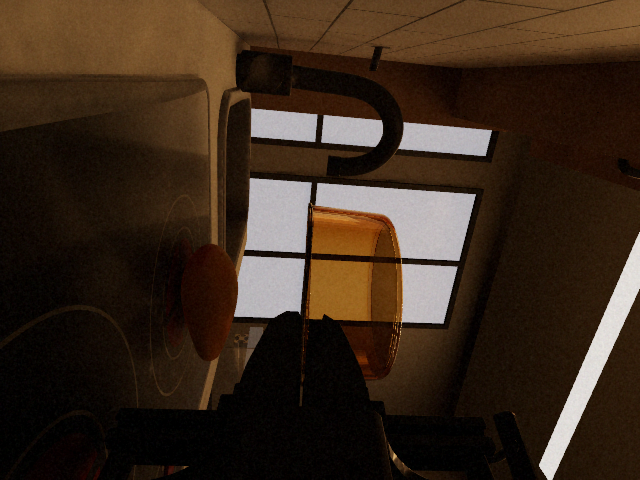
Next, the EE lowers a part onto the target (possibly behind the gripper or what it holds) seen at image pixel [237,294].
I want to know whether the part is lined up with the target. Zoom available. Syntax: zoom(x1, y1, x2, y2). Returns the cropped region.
zoom(180, 140, 470, 430)
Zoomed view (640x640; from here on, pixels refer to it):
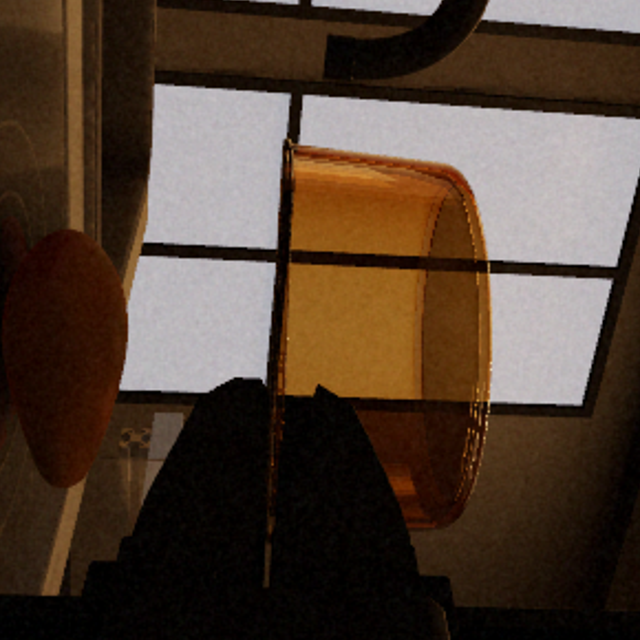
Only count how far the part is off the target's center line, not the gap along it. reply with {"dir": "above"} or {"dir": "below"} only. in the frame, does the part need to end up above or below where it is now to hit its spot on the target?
{"dir": "below"}
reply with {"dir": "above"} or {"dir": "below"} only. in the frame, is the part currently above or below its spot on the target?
{"dir": "above"}
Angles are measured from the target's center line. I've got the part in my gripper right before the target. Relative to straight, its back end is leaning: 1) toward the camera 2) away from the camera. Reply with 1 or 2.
1
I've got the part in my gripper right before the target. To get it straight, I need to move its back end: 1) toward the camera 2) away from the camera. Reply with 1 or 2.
2
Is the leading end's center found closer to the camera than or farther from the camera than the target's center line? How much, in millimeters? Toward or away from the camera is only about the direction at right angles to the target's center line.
Unclear from this view: somewhere between 18.0 mm closer and 4.0 mm farther. A closer look or another angle would help.
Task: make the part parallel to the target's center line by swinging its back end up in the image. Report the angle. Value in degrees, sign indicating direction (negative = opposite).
0
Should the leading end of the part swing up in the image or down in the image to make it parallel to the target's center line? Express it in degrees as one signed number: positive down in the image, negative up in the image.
0
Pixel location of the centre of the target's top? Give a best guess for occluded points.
[126, 340]
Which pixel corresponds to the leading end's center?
[274, 335]
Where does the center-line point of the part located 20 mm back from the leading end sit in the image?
[366, 338]
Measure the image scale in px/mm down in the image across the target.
4.7
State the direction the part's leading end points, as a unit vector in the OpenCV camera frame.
[-1.00, -0.04, -0.04]
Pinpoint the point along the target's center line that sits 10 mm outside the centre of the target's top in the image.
[173, 341]
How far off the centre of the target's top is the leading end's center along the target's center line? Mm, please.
31.7 mm
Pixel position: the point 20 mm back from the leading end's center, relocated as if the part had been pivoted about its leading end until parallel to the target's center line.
[365, 338]
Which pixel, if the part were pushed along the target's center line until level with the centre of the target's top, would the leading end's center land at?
[125, 328]
